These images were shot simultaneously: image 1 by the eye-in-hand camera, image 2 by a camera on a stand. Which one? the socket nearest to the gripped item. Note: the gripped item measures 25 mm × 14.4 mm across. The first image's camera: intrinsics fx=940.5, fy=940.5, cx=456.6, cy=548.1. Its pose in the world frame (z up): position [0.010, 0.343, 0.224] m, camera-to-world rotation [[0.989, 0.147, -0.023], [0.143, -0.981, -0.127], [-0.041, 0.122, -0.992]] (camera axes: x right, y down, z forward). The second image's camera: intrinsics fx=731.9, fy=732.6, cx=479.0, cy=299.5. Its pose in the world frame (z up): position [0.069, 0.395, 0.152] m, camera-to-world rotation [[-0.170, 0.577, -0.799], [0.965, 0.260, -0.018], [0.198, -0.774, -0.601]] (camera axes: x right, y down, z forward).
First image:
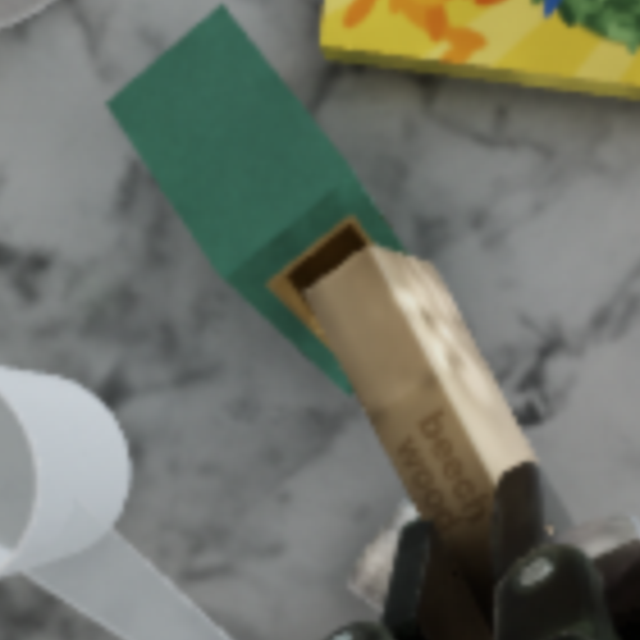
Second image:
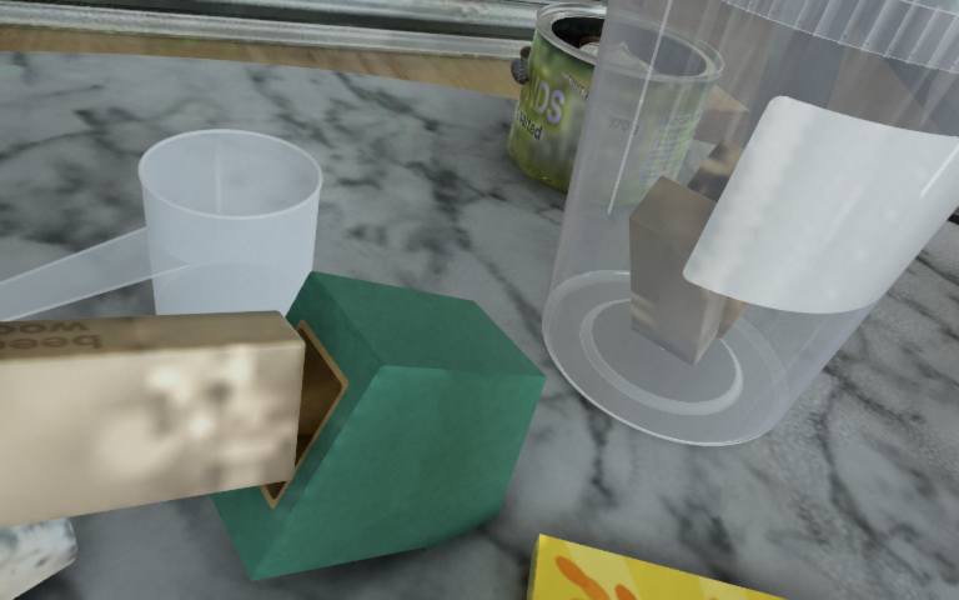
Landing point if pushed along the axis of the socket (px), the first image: (348, 246)

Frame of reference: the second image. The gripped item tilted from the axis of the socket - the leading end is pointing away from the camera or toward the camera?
Toward

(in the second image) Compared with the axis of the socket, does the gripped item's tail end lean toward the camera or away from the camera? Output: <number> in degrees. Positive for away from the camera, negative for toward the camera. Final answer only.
+19

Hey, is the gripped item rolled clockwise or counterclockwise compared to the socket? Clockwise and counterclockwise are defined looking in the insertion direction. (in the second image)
Counterclockwise
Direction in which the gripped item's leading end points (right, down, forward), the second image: [0.85, -0.03, 0.53]
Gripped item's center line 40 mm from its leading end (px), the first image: (479, 484)
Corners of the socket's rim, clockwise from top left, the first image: (273, 285), (351, 221), (407, 299), (339, 353)
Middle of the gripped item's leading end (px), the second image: (287, 393)

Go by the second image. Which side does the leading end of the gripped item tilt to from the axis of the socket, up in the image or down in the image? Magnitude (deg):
Up, 7°

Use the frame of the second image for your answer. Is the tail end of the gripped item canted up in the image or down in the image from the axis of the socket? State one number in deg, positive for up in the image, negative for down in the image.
-7

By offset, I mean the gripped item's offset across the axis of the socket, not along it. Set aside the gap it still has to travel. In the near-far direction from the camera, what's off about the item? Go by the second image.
It's too near the camera.
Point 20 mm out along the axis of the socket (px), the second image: (184, 413)
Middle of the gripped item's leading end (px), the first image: (370, 276)
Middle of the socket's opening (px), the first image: (345, 292)
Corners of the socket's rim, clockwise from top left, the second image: (300, 326), (343, 386), (274, 501), (238, 436)
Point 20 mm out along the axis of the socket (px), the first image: (401, 369)
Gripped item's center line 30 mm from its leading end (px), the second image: (83, 414)

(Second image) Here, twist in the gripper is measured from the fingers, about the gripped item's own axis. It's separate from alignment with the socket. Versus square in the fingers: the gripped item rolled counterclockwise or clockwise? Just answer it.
Counterclockwise
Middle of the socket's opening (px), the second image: (287, 413)
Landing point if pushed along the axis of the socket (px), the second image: (324, 394)

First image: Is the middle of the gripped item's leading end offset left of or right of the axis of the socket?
Right

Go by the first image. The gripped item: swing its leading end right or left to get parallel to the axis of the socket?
Left

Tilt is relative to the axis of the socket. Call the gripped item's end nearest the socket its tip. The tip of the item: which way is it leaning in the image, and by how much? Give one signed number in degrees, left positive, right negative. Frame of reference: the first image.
-9°
